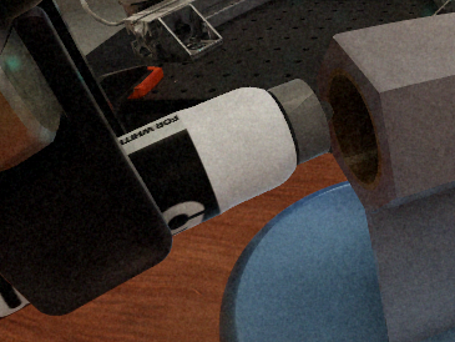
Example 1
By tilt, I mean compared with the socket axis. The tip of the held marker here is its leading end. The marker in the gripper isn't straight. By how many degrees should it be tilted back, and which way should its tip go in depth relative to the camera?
3°, tip toward the camera

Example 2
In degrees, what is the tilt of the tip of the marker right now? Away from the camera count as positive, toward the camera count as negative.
+3°

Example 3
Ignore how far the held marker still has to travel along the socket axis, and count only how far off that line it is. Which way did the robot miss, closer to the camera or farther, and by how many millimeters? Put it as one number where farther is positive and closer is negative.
+4 mm

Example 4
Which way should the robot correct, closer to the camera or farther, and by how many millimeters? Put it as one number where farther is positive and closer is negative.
-4 mm

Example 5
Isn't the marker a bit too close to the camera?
No

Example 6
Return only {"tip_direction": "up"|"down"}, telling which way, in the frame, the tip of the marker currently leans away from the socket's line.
{"tip_direction": "up"}

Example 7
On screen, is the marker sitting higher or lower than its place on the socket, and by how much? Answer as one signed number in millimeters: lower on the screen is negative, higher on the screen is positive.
+4 mm

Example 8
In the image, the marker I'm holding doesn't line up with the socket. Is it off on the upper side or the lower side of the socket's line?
upper
